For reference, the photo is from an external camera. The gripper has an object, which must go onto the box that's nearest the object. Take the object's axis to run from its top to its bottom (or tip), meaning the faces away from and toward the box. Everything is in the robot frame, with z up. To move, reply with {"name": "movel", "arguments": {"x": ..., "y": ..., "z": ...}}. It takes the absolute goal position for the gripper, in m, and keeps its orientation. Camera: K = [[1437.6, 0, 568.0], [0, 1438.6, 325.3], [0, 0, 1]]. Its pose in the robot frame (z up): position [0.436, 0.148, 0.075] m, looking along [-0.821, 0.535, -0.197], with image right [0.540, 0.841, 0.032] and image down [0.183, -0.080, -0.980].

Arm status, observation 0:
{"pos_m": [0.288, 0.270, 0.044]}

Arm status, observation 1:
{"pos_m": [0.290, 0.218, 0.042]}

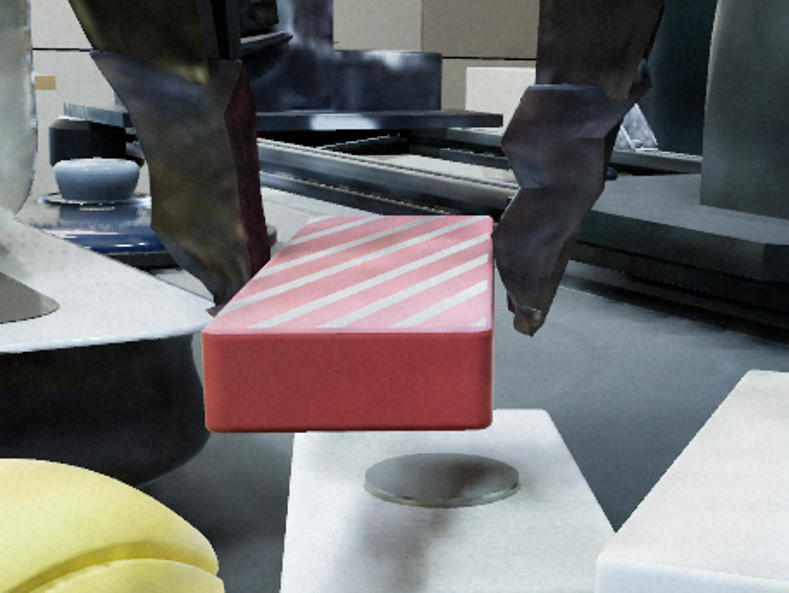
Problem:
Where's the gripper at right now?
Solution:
[0.290, 0.218, 0.042]
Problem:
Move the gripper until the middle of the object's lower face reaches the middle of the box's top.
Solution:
{"name": "movel", "arguments": {"x": 0.287, "y": 0.227, "z": 0.024}}
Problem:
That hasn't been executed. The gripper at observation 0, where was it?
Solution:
[0.288, 0.270, 0.044]
